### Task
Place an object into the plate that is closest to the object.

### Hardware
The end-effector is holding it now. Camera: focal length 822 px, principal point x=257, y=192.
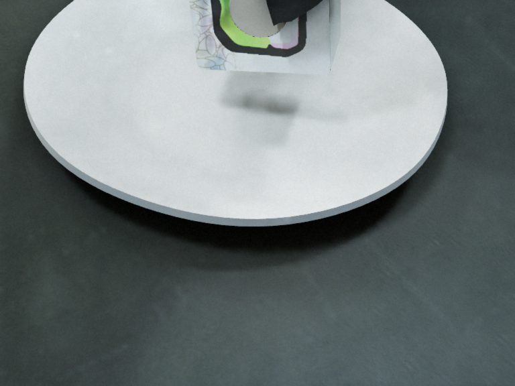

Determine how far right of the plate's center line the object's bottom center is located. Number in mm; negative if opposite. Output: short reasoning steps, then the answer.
Bottom at x=270, y=54, plate at x=239, y=66
Gap along the axis ≈ 5.3 mm
Pushed straight in, it lands at x=269, y=69
Its miss has a component of 29.8 px right
Scale that way ≈ 3.43 px/mm
Offset = 29.8 / 3.43 = 8.7 mm
So: 8.7

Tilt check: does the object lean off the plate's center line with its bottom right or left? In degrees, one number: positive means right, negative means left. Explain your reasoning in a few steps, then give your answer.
Bottom at x=270, y=54
10 mm back along its center line: x=268, y=22
If it were straight, that would be at x=273, y=24
The difference has a component of 4.8 px left
At about 3.59 px/mm, that's 4.8 / 3.59 = 1.3 mm
Its back end leans asin(1.3 / 10) = 7° that way, so its bottom points right
So: 7

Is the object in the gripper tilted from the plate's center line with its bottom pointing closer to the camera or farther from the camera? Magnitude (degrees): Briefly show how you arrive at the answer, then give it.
If it were straight, the object would be seen about 54° from end-on
It's seen about 62° from end-on
Its back end leans 62 - 54 = 8° farther from the camera, so its bottom points closer to the camera
So: 8 deg closer
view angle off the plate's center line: 53 deg
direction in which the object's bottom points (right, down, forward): [0.07, 0.80, 0.60]
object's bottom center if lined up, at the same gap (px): x=240, y=51
